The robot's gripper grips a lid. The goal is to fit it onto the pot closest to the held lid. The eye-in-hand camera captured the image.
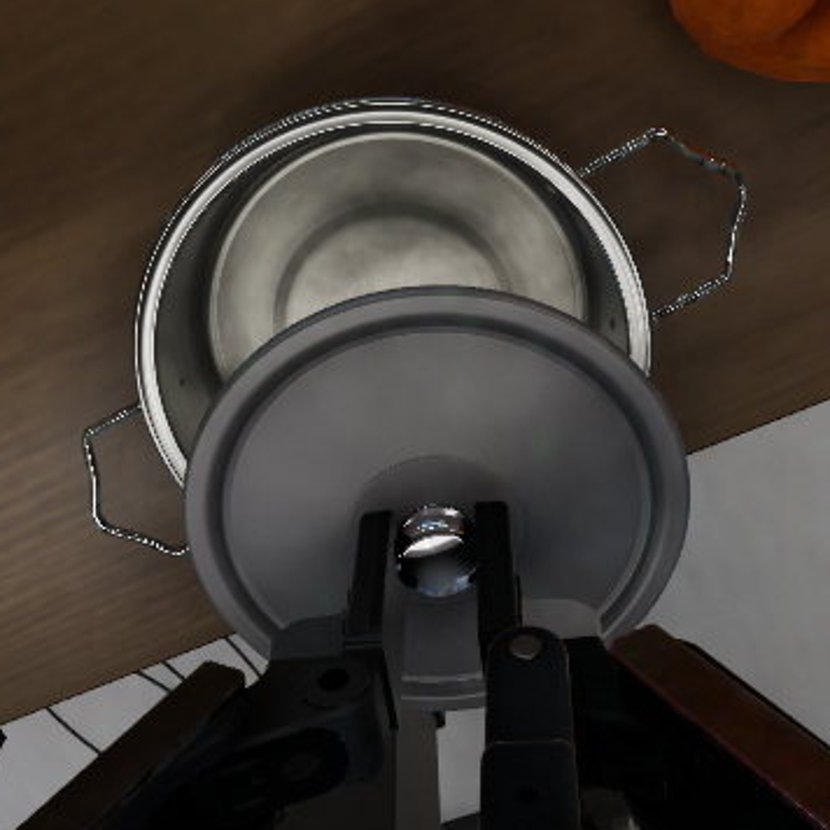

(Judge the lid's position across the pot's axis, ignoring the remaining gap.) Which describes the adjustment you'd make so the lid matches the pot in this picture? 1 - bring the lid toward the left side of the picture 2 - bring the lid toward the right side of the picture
1
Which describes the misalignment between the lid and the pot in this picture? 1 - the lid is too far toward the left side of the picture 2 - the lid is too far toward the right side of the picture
2
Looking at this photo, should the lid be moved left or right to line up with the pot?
It should be moved left.
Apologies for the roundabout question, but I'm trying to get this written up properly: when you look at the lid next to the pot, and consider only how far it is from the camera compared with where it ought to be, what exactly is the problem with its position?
It's too far from the camera
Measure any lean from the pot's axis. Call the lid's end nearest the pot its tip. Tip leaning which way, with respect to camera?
Toward the camera.
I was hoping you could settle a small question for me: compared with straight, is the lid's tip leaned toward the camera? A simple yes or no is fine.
Yes
